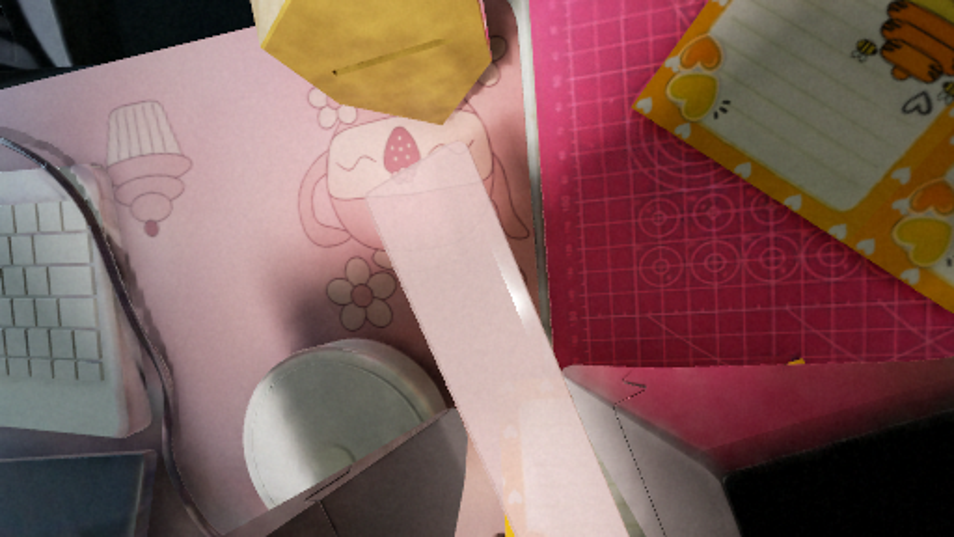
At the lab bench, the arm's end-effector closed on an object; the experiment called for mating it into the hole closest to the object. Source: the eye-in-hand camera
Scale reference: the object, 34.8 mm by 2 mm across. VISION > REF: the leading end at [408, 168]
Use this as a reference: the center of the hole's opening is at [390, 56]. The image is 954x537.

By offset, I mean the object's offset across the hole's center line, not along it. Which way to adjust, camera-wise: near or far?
Far.
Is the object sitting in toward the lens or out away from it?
in
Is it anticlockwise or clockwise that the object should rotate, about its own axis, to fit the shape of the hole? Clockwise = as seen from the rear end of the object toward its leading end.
clockwise
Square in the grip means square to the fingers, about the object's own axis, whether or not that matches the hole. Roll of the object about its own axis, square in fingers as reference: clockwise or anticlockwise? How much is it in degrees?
16 degrees anticlockwise
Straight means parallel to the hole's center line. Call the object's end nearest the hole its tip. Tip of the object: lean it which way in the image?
Right
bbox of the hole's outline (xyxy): [332, 38, 452, 75]
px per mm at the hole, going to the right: 3.7
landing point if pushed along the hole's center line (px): [386, 43]
